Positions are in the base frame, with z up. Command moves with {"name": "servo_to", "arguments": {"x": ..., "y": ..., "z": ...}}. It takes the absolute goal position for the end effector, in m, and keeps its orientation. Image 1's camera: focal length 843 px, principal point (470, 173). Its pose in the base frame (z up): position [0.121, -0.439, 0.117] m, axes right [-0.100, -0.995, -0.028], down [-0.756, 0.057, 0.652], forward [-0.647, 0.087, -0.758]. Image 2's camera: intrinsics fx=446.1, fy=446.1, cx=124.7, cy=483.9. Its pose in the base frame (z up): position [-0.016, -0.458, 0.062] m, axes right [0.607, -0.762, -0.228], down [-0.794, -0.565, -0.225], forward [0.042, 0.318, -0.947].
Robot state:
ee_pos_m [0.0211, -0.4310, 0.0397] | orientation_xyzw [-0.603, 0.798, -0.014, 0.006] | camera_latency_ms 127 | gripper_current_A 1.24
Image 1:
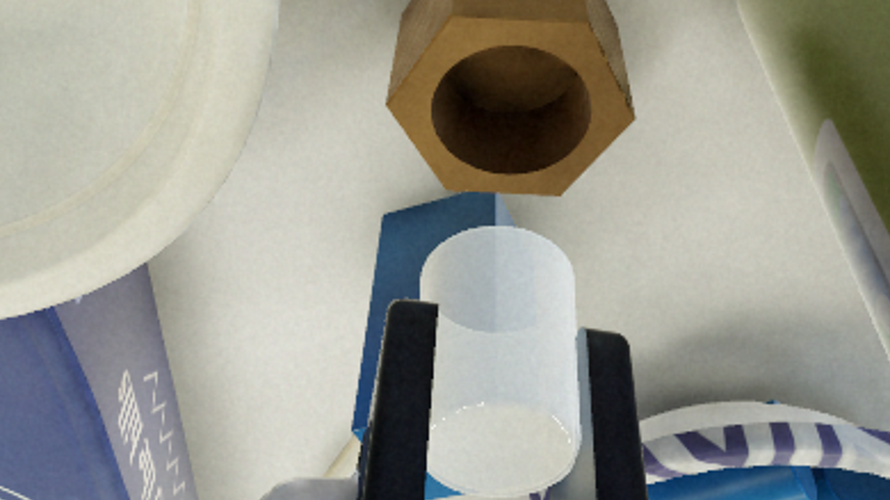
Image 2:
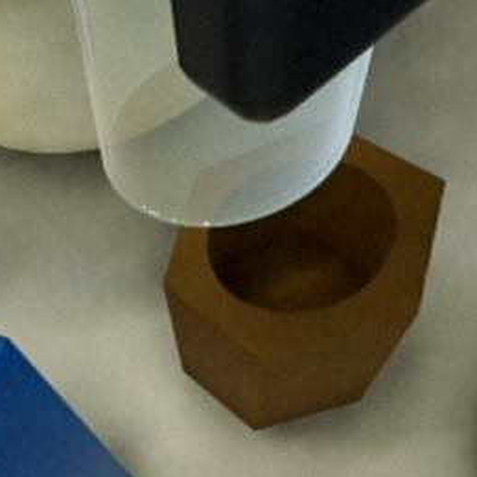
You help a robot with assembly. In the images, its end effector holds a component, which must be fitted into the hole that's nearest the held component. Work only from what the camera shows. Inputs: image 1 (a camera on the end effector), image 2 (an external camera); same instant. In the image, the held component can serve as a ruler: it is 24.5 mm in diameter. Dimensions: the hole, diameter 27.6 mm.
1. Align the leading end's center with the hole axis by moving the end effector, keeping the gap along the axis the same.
{"name": "servo_to", "arguments": {"x": 0.0351, "y": -0.4344, "z": 0.0397}}
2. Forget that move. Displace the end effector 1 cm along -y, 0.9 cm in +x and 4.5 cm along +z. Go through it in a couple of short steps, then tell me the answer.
Now at [0.0211, -0.4310, 0.0397]
Move by [0.0090, -0.0100, 0.0450]
x: 0.0211 + 0.0090 = 0.0301
y: -0.4310 - 0.0100 = -0.4410
z: 0.0397 + 0.0450 = 0.0847
So: {"name": "servo_to", "arguments": {"x": 0.0301, "y": -0.4410, "z": 0.0847}}
